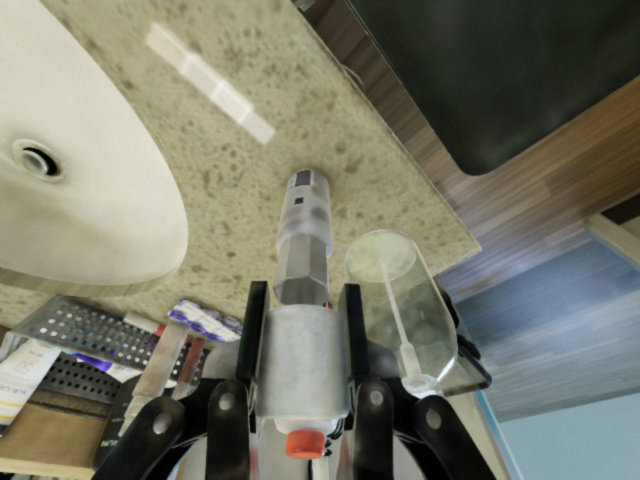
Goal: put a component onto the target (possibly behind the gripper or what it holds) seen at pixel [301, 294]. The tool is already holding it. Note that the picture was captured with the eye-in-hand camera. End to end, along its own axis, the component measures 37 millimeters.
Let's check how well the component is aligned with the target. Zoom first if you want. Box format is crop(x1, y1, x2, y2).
crop(190, 170, 430, 410)
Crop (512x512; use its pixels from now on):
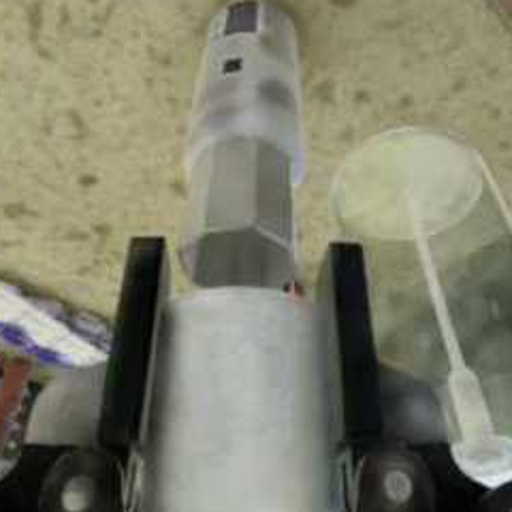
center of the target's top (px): [238, 265]
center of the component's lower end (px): [243, 316]
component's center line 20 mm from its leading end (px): [239, 420]
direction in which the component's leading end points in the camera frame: [0.00, -0.79, 0.61]
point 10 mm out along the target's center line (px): [236, 300]
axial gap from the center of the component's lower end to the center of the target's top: 18 mm
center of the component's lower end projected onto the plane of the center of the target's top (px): [246, 248]

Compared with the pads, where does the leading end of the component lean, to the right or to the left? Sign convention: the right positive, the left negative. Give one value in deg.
+1

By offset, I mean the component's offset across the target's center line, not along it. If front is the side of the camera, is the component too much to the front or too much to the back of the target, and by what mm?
Too much to the front, 6 mm.

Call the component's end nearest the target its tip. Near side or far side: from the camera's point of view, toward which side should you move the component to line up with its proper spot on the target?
Far side

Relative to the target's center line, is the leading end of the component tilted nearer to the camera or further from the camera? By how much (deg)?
nearer, 13 degrees
